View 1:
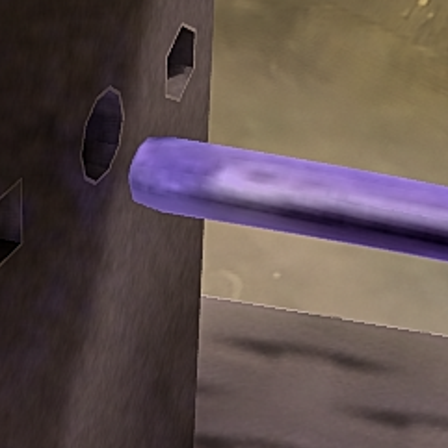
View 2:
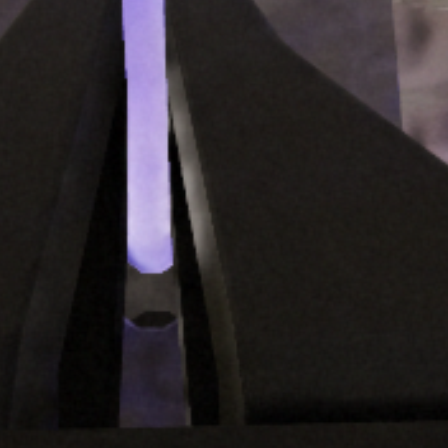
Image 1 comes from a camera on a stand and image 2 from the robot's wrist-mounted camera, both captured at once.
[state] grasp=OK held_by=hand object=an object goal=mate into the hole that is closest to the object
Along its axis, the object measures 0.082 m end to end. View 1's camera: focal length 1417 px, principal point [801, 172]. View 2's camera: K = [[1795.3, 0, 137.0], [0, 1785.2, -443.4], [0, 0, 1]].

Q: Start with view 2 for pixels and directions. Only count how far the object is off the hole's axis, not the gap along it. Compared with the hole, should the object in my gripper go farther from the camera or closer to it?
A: It should go closer to the camera.

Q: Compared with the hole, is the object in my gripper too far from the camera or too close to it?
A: It's too far from the camera.

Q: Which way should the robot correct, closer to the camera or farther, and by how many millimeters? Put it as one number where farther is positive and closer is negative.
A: -3 mm
